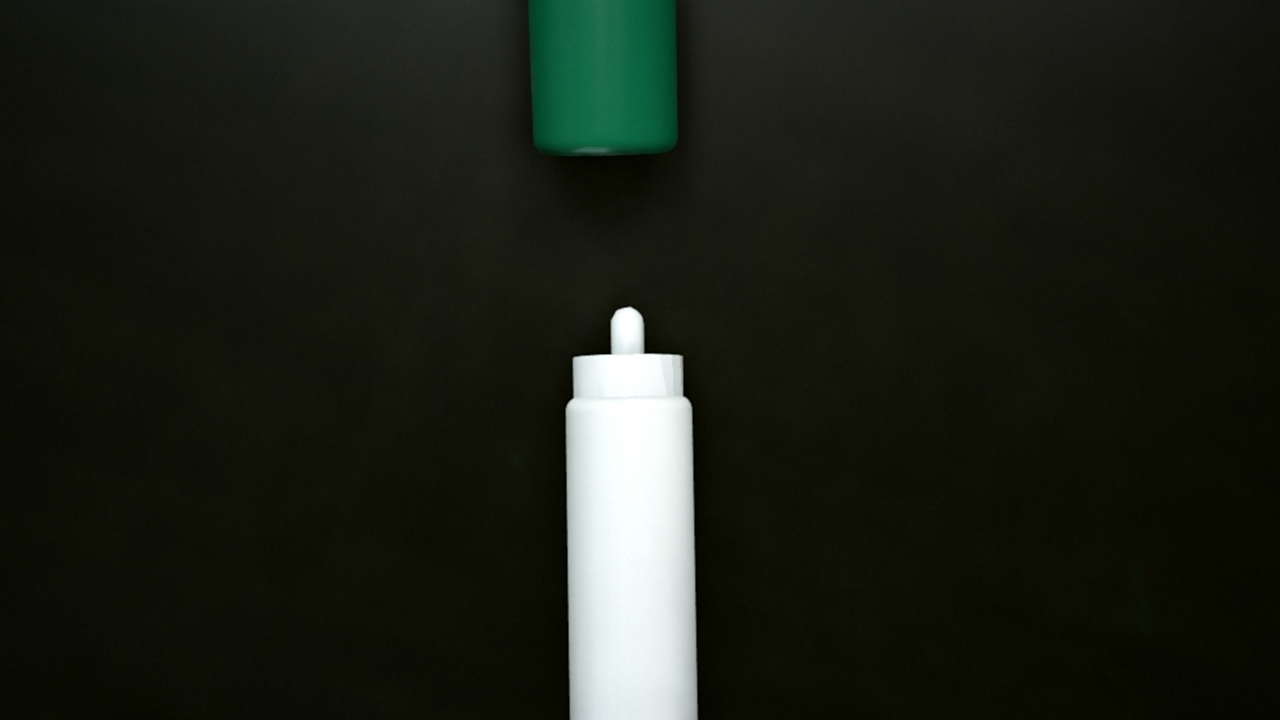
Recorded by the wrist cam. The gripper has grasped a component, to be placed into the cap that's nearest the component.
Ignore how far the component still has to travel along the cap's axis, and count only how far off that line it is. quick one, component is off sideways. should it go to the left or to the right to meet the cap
to the left
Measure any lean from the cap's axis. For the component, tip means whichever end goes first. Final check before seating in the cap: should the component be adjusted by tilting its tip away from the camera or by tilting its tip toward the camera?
It should be adjusted by tilting its tip 14.0° toward the camera.
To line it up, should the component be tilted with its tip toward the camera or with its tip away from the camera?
Tilt it 14.0° with its tip toward the camera.
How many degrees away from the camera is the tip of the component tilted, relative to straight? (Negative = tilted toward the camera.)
14.0°
